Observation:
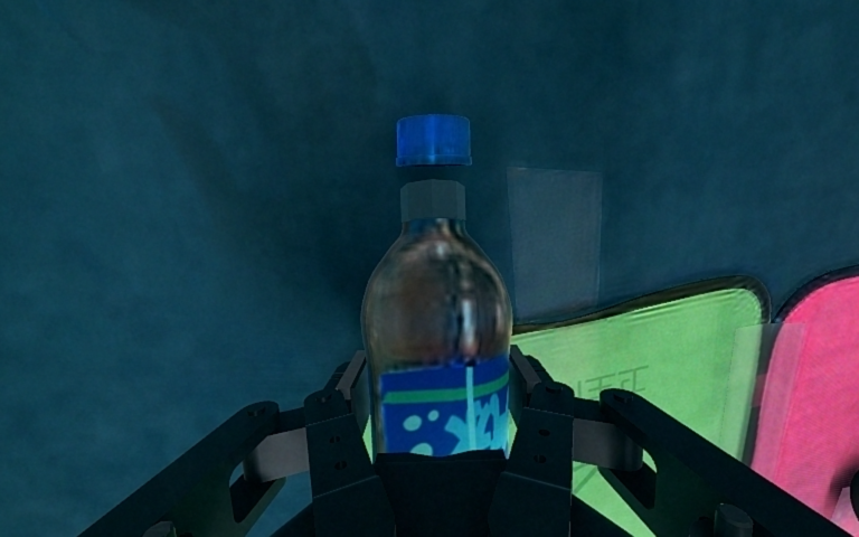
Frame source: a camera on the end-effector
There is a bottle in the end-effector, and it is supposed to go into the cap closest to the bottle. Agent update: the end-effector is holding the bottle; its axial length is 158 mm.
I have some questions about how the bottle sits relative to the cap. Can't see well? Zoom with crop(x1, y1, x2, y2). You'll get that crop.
crop(330, 110, 620, 400)
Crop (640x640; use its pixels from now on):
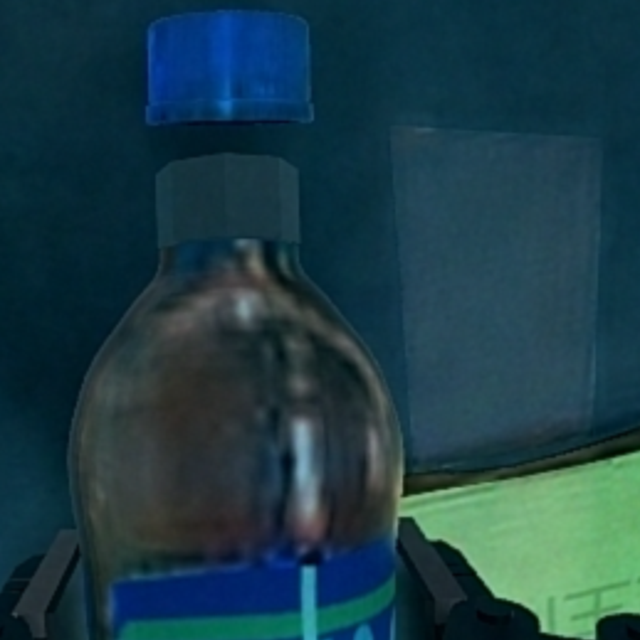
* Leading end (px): [226, 172]
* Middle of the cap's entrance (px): [229, 122]
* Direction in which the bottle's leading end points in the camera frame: [-0.03, -1.00, 0.00]
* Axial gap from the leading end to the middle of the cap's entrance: 8.9 mm
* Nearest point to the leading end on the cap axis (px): [230, 171]
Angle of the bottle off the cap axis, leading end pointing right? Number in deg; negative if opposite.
-0.9
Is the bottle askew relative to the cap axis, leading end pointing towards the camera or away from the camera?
Away
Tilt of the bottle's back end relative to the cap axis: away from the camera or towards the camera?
Towards
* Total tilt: 15.5°
